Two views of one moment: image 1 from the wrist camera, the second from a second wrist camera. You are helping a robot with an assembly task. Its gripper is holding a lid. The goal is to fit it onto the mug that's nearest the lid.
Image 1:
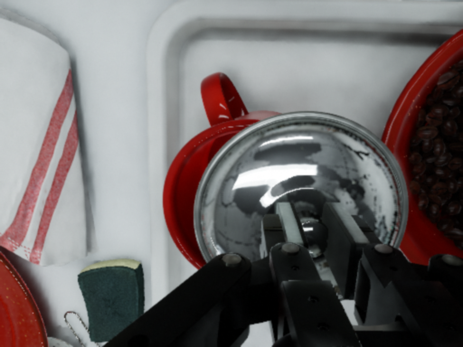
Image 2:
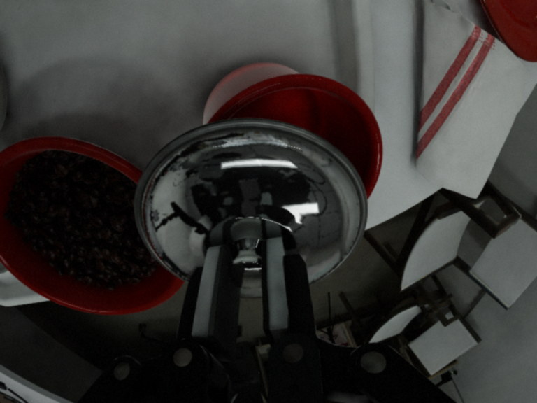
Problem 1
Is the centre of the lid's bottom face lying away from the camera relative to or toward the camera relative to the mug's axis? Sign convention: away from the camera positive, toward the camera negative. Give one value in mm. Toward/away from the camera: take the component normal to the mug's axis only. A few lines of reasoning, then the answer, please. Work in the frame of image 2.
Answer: Image 2: leading end at (250, 230), mug at (296, 180)
Image 1: leading end at (299, 216), mug at (248, 209)
Let g be the gap along the axis, d the offset away from image 2's camera, and s the offset to the right in image 2
s ≈ -25.4 mm
In image 2 it looks 8.7 mm out along the axis: 0.61 g + 0.78 d + 0.14 s = 8.7
In image 1 it looks -5.0 mm out along the axis: 0.37 g - 0.85 d + 0.37 s = -5.0
Solving: g = 17.2 mm, d = 2.3 mm
Final answer: +2.3
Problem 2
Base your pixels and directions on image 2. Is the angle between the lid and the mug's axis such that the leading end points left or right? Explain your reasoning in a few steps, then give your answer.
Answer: Leading end at (250, 230)
20 mm back along its center line: (249, 269)
If it were straight, that would be at (259, 268)
The difference has a component of 10.0 px left
At about 2.81 px/mm, that's 10.0 / 2.81 = 3.6 mm
Its tail end leans asin(3.6 / 20) = 10° that way, so its leading end points right
Final answer: right
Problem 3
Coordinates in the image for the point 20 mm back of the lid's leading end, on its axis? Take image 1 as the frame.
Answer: (308, 236)
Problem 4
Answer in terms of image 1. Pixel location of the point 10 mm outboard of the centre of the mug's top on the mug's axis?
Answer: (246, 217)
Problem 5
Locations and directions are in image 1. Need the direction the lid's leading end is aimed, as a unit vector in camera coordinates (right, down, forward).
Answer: [-0.02, -0.30, 0.96]
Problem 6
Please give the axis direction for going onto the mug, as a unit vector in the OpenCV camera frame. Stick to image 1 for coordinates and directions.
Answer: [0.17, -0.27, 0.95]
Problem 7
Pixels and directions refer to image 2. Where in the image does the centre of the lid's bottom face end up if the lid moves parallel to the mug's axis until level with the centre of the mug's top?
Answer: (244, 204)
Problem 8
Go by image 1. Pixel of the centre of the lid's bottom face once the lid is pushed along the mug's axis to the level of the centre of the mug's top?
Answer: (300, 203)
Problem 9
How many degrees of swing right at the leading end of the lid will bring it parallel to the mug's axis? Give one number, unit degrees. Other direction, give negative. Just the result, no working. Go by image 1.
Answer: +11
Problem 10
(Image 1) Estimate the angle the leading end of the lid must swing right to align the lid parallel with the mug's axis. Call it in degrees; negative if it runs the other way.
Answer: +11
